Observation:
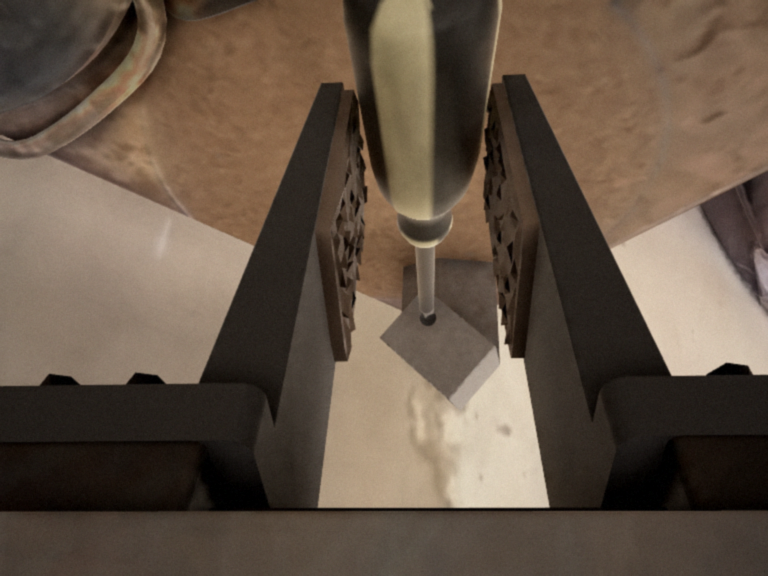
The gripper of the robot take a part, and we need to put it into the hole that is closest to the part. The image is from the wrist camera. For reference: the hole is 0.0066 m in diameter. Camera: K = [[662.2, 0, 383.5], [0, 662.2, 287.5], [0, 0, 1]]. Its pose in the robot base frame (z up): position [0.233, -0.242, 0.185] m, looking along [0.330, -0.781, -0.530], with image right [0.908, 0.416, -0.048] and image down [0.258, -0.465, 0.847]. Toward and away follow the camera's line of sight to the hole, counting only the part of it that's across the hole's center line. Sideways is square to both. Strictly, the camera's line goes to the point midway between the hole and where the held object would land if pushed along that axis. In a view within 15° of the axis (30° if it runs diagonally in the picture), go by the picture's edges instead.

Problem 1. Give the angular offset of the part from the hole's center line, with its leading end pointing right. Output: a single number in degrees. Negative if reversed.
-7

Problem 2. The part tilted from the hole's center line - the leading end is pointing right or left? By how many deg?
7° left

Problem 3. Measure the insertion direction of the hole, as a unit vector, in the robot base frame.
[0.56, -0.78, -0.28]

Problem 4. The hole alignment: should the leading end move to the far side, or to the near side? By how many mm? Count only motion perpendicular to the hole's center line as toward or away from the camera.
0.5 mm to the far side

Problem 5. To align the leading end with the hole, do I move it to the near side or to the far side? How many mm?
0.5 mm to the far side

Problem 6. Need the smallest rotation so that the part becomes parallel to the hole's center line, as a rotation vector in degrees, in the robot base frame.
[1, -2, 7]

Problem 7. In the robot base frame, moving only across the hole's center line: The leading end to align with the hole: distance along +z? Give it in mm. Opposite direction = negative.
-0.4

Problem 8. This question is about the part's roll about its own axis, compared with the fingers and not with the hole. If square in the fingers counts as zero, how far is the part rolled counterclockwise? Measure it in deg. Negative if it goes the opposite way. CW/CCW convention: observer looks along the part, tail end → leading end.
31

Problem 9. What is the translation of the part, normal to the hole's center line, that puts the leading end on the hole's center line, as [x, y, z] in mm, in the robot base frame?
[-0.4, -0.2, -0.4]
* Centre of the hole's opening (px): [428, 318]
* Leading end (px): [426, 314]
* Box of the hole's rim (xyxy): [419, 309, 436, 326]
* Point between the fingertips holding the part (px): [423, 146]
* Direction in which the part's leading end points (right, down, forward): [0.07, 0.27, 0.96]
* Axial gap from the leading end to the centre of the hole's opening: 6.8 mm
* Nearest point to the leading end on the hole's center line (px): [425, 314]
